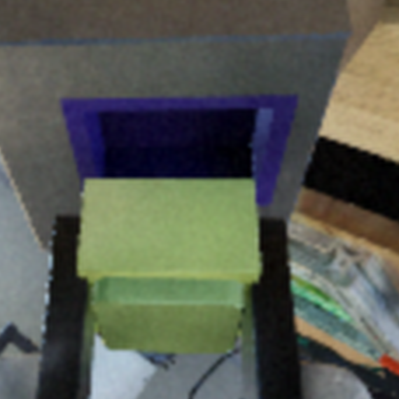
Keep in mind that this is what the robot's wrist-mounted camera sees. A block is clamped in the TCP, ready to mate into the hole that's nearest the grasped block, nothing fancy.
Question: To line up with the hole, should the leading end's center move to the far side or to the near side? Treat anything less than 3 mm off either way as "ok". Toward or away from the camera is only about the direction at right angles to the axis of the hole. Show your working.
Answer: Leading end at (168, 219), hole at (177, 158)
Gap along the axis ≈ 13.6 mm
Pushed straight in, it lands at (168, 162)
Its miss has a component of 4.4 px to the far side
Scale that way ≈ 2.38 px/mm
Offset = 4.4 / 2.38 = 1.8 mm
Answer: ok

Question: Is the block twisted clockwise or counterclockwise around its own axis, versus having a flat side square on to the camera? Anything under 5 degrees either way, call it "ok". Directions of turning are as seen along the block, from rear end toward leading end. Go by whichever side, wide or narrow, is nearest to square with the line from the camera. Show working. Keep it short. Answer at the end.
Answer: Across its leading end, its midline runs from (92, 218) to (246, 220)
Square to the camera, that would run from (92, 218) to (246, 220)
So it's rolled about 0°
Answer: ok

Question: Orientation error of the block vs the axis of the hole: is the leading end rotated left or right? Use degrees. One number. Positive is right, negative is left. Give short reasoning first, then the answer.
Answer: Leading end at (168, 219)
20 mm back along its center line: (167, 310)
If it were straight, that would be at (168, 313)
The difference has a component of 0.7 px left
At about 5.22 px/mm, that's 0.7 / 5.22 = 0.1 mm
Its rear end leans asin(0.1 / 20) = 0° that way
Answer: 0
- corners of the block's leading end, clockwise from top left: (84, 177), (254, 178), (239, 255), (99, 252)
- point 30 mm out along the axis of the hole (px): (178, 292)
